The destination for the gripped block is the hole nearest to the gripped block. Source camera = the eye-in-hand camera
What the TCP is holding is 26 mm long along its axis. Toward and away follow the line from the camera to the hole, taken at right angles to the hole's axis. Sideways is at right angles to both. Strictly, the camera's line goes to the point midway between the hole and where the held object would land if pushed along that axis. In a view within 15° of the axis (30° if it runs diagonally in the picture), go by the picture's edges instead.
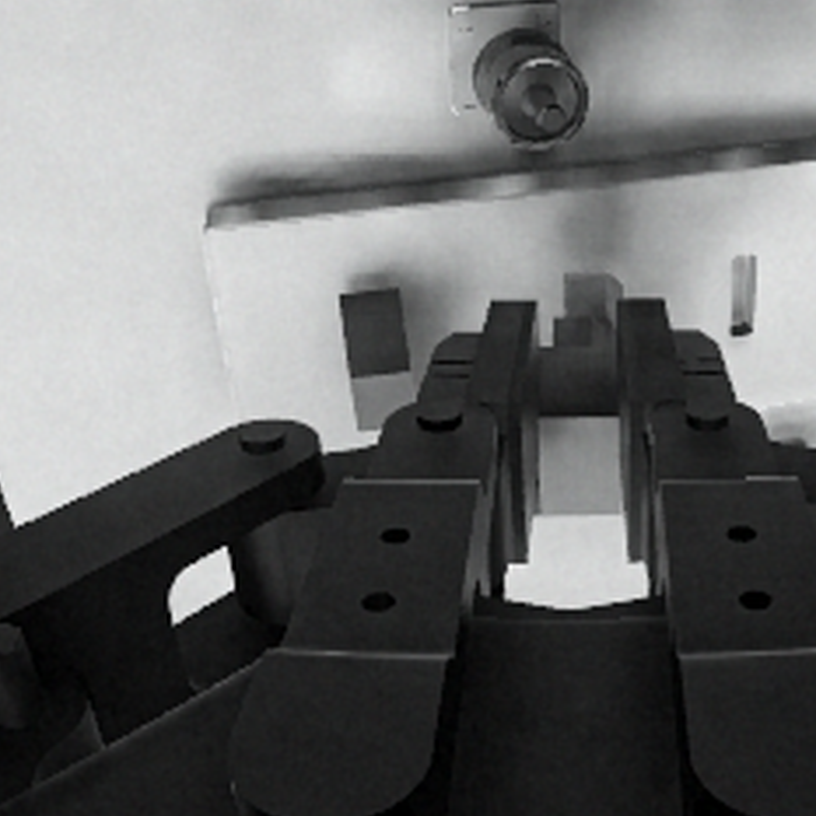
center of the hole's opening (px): [595, 319]
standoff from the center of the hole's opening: 6 mm
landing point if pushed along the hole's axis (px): [571, 337]
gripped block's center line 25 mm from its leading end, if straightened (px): [621, 440]
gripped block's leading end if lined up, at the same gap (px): [604, 336]
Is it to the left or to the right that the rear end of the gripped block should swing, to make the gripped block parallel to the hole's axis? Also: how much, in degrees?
right, 16°
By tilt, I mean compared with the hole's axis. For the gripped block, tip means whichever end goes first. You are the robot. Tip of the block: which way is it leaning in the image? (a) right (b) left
a
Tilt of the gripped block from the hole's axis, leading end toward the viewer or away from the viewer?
toward
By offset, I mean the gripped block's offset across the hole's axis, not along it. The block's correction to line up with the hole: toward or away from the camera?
Toward
